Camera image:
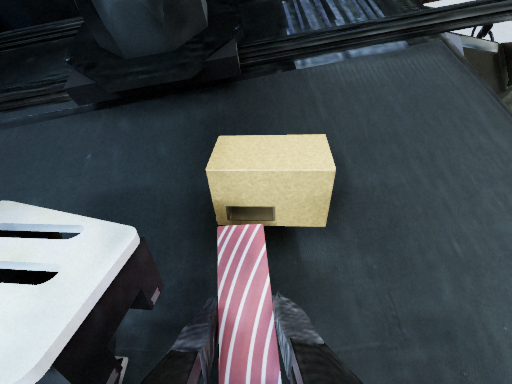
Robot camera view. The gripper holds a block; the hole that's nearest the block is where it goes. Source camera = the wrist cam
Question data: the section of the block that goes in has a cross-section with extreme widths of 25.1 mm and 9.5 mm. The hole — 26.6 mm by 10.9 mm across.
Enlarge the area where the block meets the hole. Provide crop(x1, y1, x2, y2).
crop(120, 114, 390, 384)
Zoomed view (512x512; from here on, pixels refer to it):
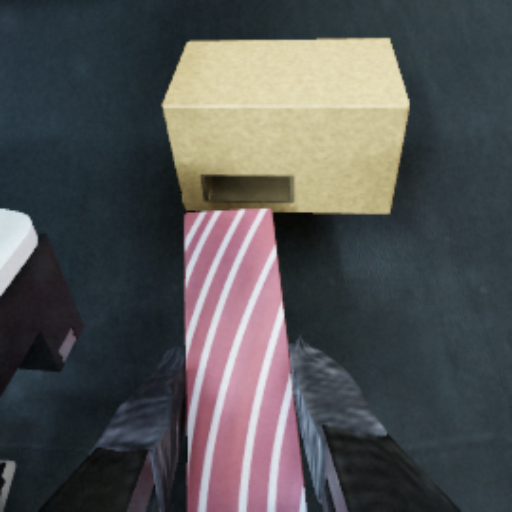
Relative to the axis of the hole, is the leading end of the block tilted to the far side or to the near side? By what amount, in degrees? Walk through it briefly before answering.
If it were straight, the block would be seen about 48° from end-on
It's seen about 63° from end-on
Its tail end leans 63 - 48 = 15° to the far side, so its leading end points to the near side
So: near side, 15°
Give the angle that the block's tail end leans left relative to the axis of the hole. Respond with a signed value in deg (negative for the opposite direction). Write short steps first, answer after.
Leading end at (228, 216)
50 mm back along its center line: (240, 407)
If it were straight, that would be at (200, 391)
The difference has a component of 42.9 px right
At about 4.46 px/mm, that's 42.9 / 4.46 = 9.6 mm
Its tail end leans asin(9.6 / 50) = 11° that way, so its leading end points left
So: -11
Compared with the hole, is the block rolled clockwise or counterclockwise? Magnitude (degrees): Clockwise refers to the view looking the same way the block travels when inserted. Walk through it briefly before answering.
Across its leading end, its midline runs from (185, 219) to (270, 213)
Matched to the hole, that would run from (186, 220) to (270, 211)
So it's rolled about 4° clockwise
So: clockwise, 4°
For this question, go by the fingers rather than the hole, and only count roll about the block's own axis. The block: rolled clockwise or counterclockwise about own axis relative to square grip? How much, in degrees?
clockwise, 3°
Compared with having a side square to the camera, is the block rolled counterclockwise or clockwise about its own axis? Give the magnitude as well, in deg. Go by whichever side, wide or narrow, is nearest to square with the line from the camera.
0°
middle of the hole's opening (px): (248, 188)
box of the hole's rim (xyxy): [204, 175, 290, 201]
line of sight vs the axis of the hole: 45°
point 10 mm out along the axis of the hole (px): (245, 212)
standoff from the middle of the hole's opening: 13.2 mm
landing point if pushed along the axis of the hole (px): (233, 185)
